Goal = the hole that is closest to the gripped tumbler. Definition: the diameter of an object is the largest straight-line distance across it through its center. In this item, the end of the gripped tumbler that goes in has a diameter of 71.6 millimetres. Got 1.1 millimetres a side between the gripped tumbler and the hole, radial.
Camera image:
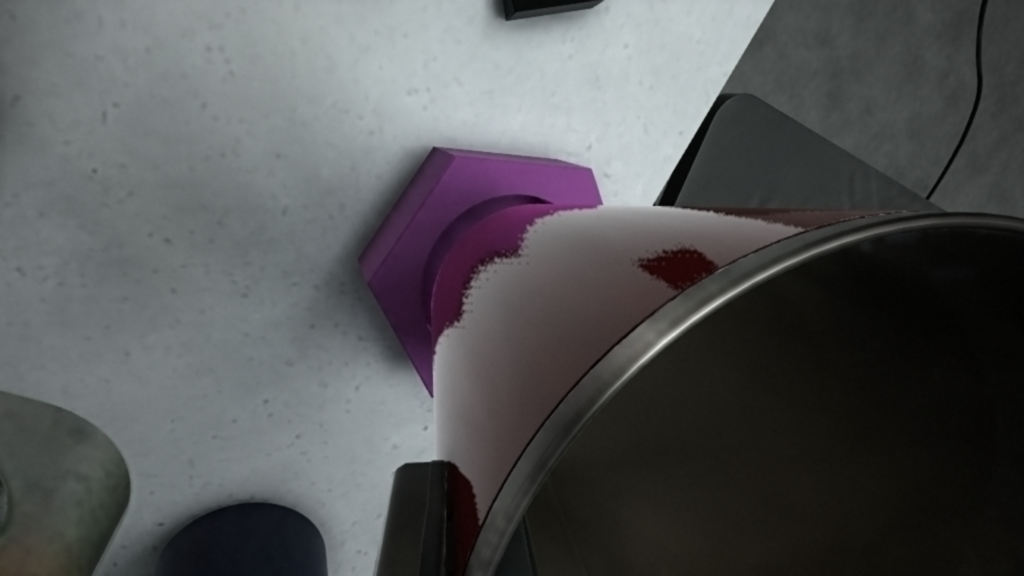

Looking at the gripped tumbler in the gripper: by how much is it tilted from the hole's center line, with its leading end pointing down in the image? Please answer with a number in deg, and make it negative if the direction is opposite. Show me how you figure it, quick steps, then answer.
Leading end at [533, 306]
50 mm back along its center line: [582, 354]
If it were straight, that would be at [606, 372]
The difference has a component of 21.0 px up in the image
At about 3.49 px/mm, that's 21.0 / 3.49 = 6.0 mm
Its back end leans asin(6.0 / 50) = 7° that way, so its leading end points down in the image
=> 7
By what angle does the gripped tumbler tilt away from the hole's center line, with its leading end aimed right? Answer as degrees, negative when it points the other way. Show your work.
Leading end at [533, 306]
50 mm back along its center line: [582, 354]
If it were straight, that would be at [606, 372]
The difference has a component of 24.9 px left
At about 3.51 px/mm, that's 24.9 / 3.51 = 7.1 mm
Its back end leans asin(7.1 / 50) = 8° that way, so its leading end points right
=> 8
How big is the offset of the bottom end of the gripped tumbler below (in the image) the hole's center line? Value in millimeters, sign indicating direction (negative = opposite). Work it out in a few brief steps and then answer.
Leading end at [533, 306], hole at [510, 285]
Gap along the axis ≈ 37.8 mm
Pushed straight in, it lands at [496, 273]
Its miss has a component of 13.6 px up in the image
Scale that way ≈ 2.36 px/mm
Offset = 13.6 / 2.36 = 5.8 mm
=> -5.8
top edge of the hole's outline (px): [510, 194]
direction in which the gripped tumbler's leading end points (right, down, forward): [-0.21, -0.21, 0.95]
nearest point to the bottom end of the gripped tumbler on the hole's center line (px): [549, 319]
